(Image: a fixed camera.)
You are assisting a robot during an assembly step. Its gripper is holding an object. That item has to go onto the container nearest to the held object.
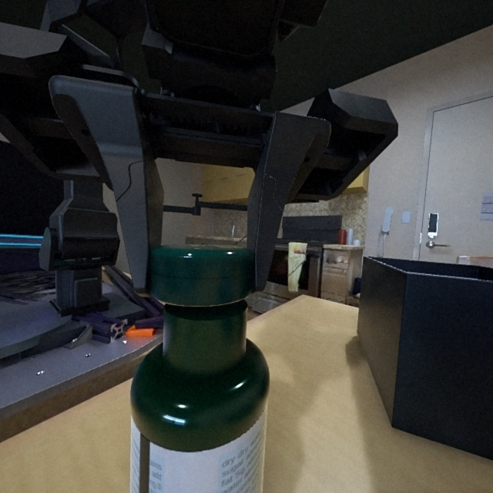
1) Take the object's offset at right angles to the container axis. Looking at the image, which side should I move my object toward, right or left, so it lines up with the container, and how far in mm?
Right, 2 mm
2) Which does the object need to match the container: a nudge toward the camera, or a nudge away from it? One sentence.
It needs a nudge toward the camera.
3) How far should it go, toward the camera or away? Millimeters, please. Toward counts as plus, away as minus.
+6 mm
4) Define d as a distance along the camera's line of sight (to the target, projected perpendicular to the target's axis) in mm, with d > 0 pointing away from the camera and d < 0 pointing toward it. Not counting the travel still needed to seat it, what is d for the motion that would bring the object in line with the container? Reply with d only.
-6
